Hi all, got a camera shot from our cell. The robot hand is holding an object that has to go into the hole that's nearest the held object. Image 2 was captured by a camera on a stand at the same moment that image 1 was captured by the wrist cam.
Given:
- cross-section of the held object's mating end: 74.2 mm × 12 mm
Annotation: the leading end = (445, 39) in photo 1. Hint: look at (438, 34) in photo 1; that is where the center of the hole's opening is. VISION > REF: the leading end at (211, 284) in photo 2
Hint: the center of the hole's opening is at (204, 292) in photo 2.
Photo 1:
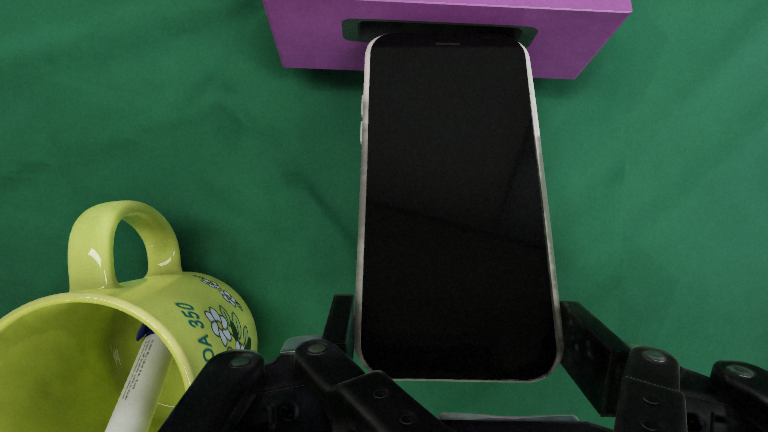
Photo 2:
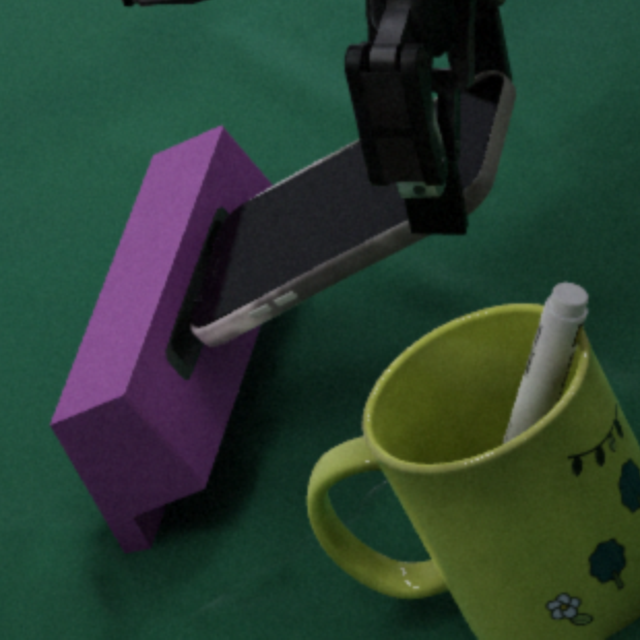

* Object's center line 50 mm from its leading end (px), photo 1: (448, 133)
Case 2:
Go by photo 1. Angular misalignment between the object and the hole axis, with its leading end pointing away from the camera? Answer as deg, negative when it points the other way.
+5
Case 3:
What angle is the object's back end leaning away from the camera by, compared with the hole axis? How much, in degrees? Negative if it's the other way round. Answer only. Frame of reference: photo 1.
-5
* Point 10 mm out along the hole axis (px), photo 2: (224, 284)
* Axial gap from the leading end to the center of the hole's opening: 3.0 mm
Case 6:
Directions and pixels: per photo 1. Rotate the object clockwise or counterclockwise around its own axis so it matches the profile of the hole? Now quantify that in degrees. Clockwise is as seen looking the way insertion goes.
Clockwise, 2 degrees
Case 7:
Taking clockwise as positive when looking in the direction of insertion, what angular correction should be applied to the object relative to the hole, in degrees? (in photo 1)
2°
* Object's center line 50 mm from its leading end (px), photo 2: (305, 235)
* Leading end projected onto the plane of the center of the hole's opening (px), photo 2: (205, 286)
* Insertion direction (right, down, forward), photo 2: [-0.78, 0.34, 0.52]
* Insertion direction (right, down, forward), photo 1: [0.02, -0.97, 0.25]
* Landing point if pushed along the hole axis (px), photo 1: (445, 34)
